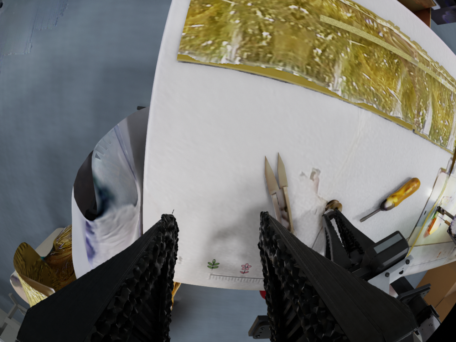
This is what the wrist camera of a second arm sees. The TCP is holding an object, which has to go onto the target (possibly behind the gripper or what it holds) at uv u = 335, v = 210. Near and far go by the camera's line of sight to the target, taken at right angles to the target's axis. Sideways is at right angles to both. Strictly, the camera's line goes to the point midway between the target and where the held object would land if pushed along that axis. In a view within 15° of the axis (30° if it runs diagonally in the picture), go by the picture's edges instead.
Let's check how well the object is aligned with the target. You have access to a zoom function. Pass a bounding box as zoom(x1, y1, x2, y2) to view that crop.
zoom(280, 160, 380, 260)
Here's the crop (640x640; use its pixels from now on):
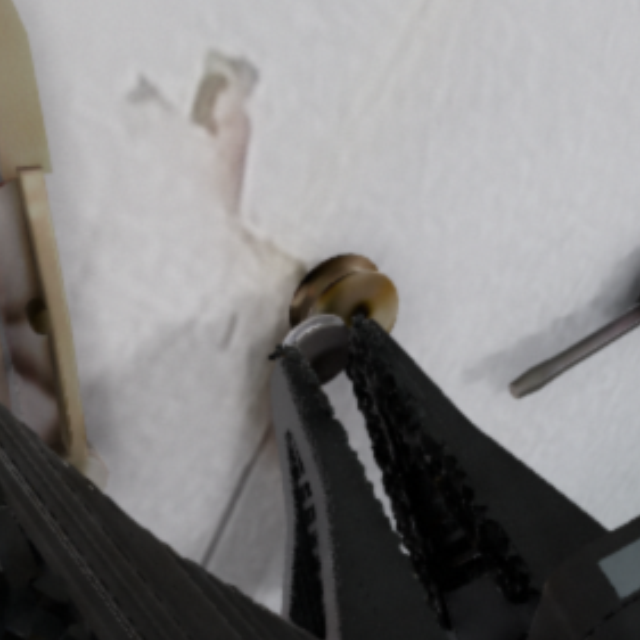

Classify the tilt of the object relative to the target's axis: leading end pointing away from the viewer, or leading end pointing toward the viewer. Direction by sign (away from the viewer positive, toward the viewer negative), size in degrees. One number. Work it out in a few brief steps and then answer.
If it were straight, the object would be seen about 43° from end-on
It's seen about 50° from end-on
Its tail end leans 50 - 43 = 7° away from the viewer, so its leading end points toward the viewer
So: -7

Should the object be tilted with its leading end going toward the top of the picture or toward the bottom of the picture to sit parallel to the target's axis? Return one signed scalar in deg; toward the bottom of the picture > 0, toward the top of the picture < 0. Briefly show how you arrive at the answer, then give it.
Leading end at (311, 346)
10 mm back along its center line: (333, 375)
If it were straight, that would be at (332, 371)
The difference has a component of 2.7 px toward the bottom of the picture
At about 4.88 px/mm, that's 2.7 / 4.88 = 0.6 mm
Its tail end leans asin(0.6 / 10) = 3° that way, so its leading end points toward the top of the picture
So: +3

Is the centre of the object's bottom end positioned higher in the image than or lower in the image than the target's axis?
Lower

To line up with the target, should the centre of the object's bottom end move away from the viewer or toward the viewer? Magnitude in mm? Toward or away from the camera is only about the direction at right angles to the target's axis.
5.7 mm away

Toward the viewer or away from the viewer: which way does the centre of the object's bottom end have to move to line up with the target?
Away
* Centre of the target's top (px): (353, 320)
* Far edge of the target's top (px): (377, 349)
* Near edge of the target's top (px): (326, 289)
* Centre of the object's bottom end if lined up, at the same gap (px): (359, 327)
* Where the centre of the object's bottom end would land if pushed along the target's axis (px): (305, 339)
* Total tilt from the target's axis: 7°
